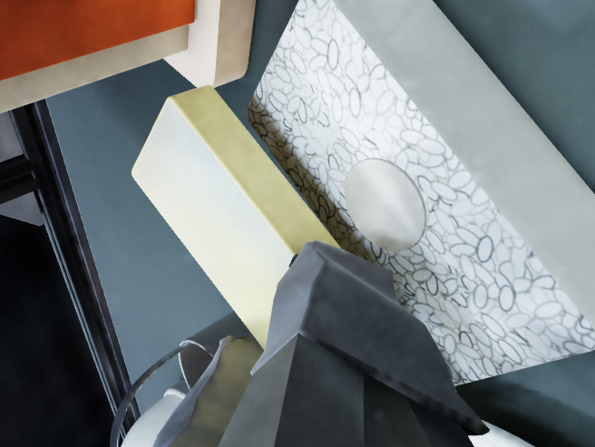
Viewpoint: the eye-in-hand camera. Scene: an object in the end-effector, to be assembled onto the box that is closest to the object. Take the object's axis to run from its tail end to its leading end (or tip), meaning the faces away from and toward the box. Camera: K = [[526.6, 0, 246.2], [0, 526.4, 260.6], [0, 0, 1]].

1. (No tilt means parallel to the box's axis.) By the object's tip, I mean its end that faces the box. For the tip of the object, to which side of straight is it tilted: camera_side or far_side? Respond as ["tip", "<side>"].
["tip", "far_side"]

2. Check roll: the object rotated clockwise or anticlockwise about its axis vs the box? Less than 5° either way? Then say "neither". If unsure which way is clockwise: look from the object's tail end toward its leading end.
neither

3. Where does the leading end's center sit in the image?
[296, 264]

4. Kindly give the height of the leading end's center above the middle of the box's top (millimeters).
8.6 mm

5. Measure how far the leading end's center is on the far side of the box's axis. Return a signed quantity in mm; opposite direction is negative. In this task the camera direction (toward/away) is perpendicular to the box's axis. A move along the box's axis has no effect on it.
+20.6

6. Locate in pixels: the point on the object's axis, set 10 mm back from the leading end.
[266, 287]

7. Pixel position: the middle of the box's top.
[381, 207]

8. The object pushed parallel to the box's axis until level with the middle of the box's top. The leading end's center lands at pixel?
[326, 246]

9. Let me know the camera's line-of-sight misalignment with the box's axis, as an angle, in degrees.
47°

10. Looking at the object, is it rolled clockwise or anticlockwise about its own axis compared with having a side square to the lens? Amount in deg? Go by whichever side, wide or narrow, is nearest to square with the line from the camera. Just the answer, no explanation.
anticlockwise, 2°

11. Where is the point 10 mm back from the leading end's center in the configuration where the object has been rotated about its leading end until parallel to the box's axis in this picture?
[260, 287]
